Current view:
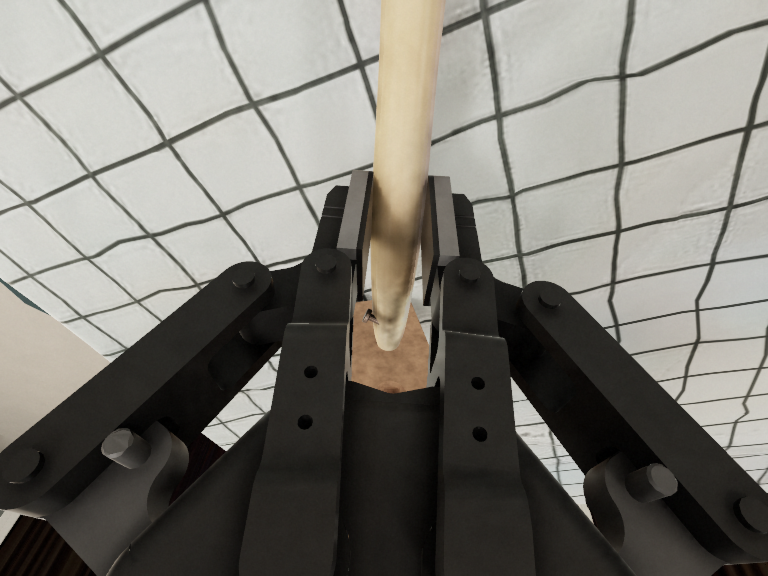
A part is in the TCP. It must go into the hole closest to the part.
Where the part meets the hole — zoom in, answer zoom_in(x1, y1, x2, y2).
zoom_in(290, 220, 530, 460)
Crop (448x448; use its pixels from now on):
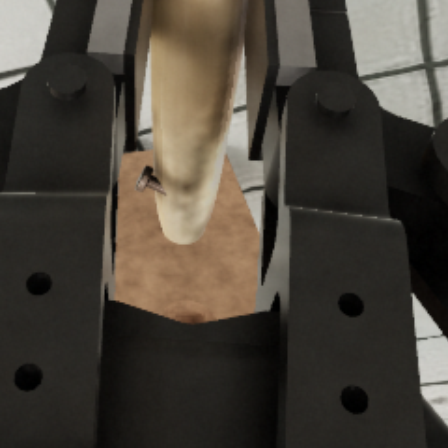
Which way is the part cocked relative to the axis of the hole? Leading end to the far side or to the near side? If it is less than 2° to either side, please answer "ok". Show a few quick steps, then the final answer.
Leading end at [183, 228]
50 mm back along its center line: [196, 54]
If it were straight, that would be at [199, 64]
The difference has a component of 10.6 px to the far side
At about 3.19 px/mm, that's 10.6 / 3.19 = 3.3 mm
Its tail end leans asin(3.3 / 50) = 4° that way, so its leading end points to the near side
=> near side
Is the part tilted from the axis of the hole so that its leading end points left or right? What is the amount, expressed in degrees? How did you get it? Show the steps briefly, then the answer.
Leading end at [183, 228]
50 mm back along its center line: [196, 54]
If it were straight, that would be at [199, 64]
The difference has a component of 4.3 px left
At about 5.18 px/mm, that's 4.3 / 5.18 = 0.8 mm
Its tail end leans asin(0.8 / 50) = 1° that way, so its leading end points right
=> right, 1°
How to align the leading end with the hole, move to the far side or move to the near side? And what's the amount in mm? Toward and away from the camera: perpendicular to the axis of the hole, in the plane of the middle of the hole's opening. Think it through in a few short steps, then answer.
Leading end at [183, 228], hole at [185, 328]
Gap along the axis ≈ 30.3 mm
Pushed straight in, it lands at [176, 298]
Its miss has a component of 28.0 px to the far side
Scale that way ≈ 3.31 px/mm
Offset = 28.0 / 3.31 = 8.5 mm
=> near side, 8.5 mm
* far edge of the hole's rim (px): [188, 300]
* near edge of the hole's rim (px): [182, 358]
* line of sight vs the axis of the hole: 31°
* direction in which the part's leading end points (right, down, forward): [-0.04, 0.77, 0.64]
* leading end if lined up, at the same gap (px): [194, 258]
